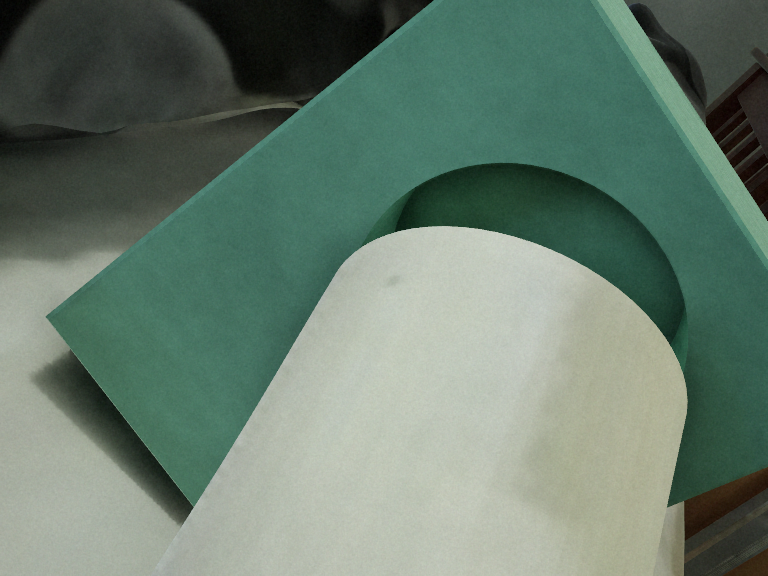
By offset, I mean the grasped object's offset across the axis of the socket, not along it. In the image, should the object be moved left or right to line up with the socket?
Left
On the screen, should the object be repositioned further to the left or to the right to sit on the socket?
It should be repositioned further to the left.
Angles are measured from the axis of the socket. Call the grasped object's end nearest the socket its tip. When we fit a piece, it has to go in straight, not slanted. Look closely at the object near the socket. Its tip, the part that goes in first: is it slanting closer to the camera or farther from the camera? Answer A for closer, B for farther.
A
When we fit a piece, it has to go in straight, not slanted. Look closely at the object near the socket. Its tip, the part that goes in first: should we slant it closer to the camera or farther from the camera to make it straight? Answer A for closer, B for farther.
B
